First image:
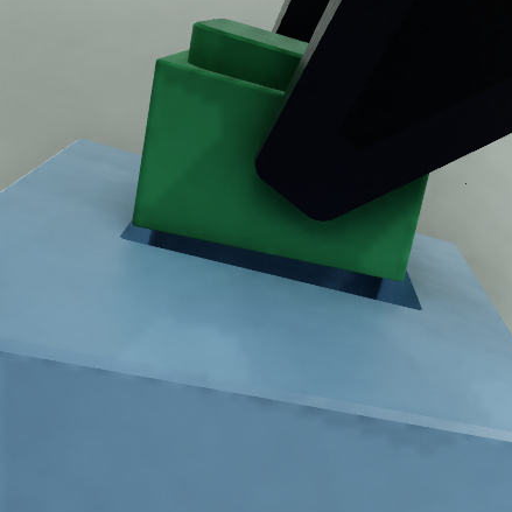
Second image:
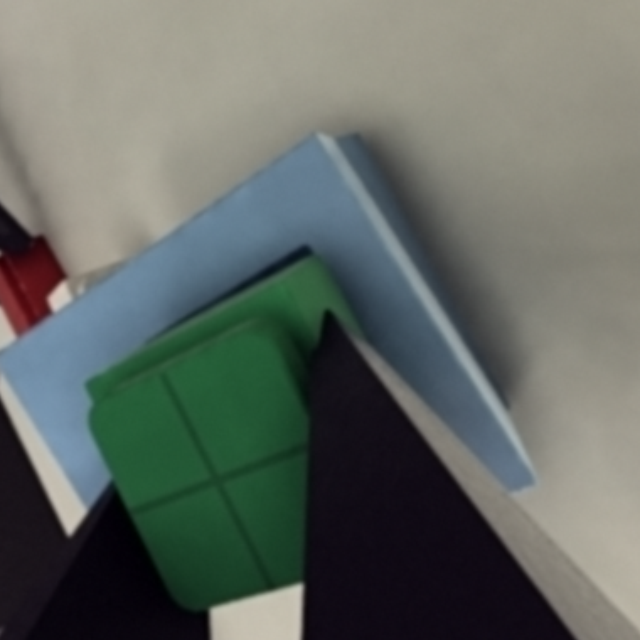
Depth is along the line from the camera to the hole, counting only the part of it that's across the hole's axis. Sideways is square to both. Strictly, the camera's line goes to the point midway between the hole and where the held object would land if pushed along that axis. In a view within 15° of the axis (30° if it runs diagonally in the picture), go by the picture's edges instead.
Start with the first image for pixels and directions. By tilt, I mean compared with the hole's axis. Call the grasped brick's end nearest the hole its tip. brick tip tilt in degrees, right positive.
3
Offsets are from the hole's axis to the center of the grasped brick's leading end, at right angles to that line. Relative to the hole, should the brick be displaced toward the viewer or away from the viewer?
Toward the viewer
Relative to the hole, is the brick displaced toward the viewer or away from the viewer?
Away from the viewer
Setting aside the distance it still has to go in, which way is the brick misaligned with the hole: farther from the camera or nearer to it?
Farther
